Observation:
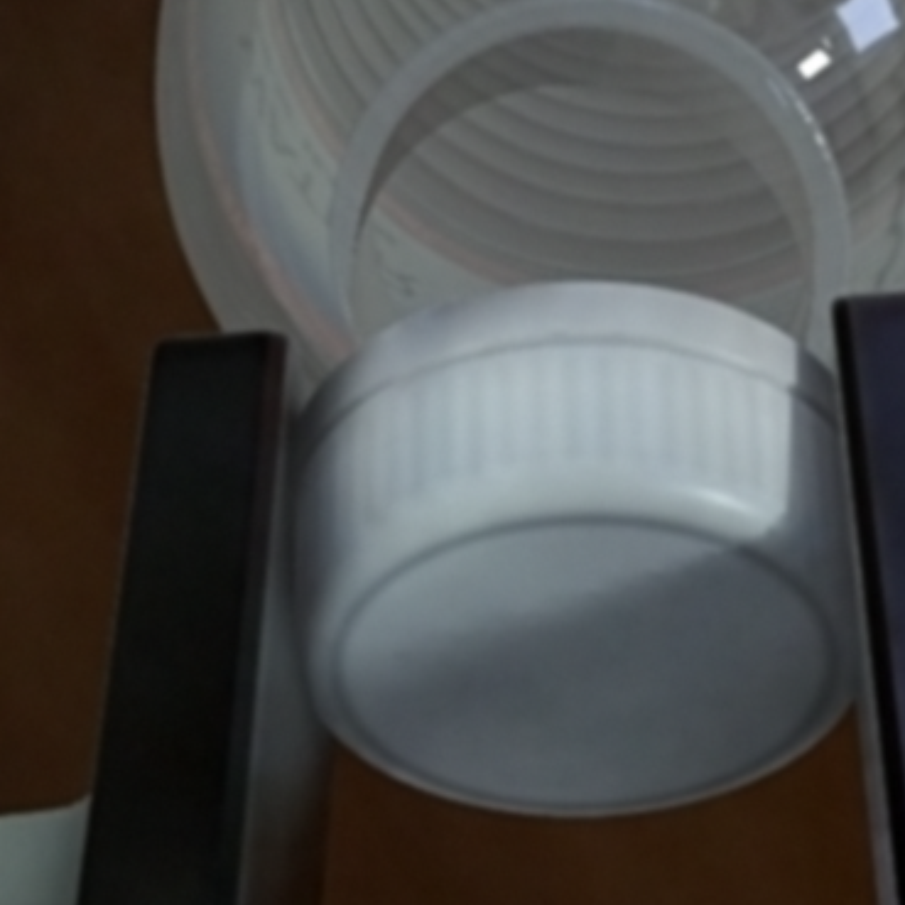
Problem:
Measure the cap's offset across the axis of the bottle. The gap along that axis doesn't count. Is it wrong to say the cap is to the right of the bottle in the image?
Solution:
No
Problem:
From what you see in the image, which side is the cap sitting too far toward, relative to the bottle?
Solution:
The right
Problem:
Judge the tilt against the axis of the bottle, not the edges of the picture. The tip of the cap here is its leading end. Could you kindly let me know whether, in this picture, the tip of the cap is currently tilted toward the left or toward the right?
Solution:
The tip is tilted toward the left.
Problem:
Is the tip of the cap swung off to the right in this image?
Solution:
No.
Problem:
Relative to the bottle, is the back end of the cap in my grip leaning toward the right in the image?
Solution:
Yes
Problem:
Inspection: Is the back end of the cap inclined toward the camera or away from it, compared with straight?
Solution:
The back end is inclined 31° away from the camera.
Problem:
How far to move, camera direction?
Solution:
4.7 mm toward the camera.
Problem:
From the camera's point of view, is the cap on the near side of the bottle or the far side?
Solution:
The far side.
